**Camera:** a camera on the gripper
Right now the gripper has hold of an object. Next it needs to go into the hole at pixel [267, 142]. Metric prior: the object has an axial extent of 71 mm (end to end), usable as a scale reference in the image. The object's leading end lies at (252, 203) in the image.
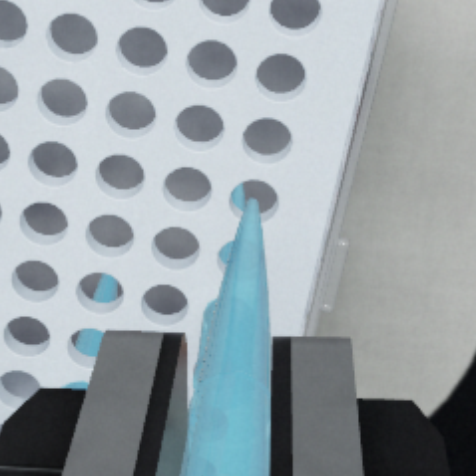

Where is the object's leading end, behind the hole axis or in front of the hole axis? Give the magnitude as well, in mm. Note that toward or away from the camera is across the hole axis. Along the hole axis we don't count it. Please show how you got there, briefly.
Leading end at (252, 203), hole at (267, 142)
Gap along the axis ≈ 29.4 mm
Pushed straight in, it lands at (257, 119)
Its miss has a component of 22.2 px toward the viewer
Scale that way ≈ 6.07 px/mm
Offset = 22.2 / 6.07 = 3.7 mm
Answer: in front, 3.7 mm
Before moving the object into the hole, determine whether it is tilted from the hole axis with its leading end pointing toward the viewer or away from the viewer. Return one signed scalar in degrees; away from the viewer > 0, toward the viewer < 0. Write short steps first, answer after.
If it were straight, the object would be seen about 26° from end-on
It's seen about 22° from end-on
Its rear end leans 26 - 22 = 4° toward the viewer, so its leading end points away from the viewer
Answer: 4
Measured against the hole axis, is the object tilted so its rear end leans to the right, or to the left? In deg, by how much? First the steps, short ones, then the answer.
Leading end at (252, 203)
50 mm back along its center line: (233, 399)
If it were straight, that would be at (239, 426)
The difference has a component of 6.8 px to the left
At about 10.34 px/mm, that's 6.8 / 10.34 = 0.7 mm
Its rear end leans asin(0.7 / 50) = 1° that way, so its leading end points to the right
Answer: left, 1°
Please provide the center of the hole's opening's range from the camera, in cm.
20.5 cm
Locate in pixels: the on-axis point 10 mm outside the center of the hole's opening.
(265, 168)
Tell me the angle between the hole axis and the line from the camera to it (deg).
23°
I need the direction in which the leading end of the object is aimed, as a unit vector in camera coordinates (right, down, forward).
[0.05, -0.32, 0.95]
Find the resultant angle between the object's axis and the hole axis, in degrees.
3°
